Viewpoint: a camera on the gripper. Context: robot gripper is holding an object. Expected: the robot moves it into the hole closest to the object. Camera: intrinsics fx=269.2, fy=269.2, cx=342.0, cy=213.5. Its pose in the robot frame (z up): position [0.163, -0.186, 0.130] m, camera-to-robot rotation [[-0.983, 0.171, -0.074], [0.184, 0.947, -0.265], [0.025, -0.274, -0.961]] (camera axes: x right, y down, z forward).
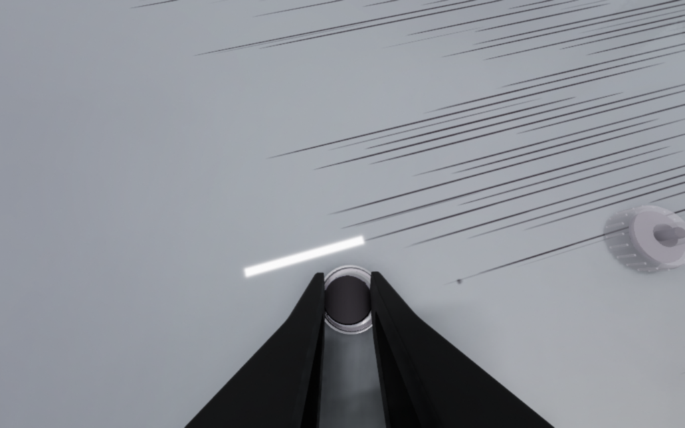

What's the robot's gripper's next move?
Swing the object's tail end 18.5 degrees toward the bottom of the picture, pivoting on its leading end. Shift the object 1.7 mm right. Then slide it straight in.
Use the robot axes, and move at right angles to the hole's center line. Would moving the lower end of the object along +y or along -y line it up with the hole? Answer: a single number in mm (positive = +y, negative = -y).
-0.4
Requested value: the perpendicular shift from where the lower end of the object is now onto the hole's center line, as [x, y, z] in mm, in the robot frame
[-1.8, -0.4, 0.0]
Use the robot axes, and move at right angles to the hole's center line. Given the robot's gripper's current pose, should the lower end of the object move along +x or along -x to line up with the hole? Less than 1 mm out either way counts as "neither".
-x
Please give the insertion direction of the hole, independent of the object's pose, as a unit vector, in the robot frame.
[0.00, 0.00, -1.00]
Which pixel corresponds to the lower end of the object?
(347, 301)
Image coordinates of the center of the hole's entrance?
(351, 298)
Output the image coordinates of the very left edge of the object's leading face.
(323, 301)
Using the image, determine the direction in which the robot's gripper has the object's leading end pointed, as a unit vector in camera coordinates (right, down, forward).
[-0.01, 0.56, 0.83]
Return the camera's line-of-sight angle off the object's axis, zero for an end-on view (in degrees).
16.5
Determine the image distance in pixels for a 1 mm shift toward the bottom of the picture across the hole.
2.5
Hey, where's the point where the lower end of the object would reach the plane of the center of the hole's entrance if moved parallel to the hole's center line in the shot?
(347, 300)
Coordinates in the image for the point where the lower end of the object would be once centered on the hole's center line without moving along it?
(351, 299)
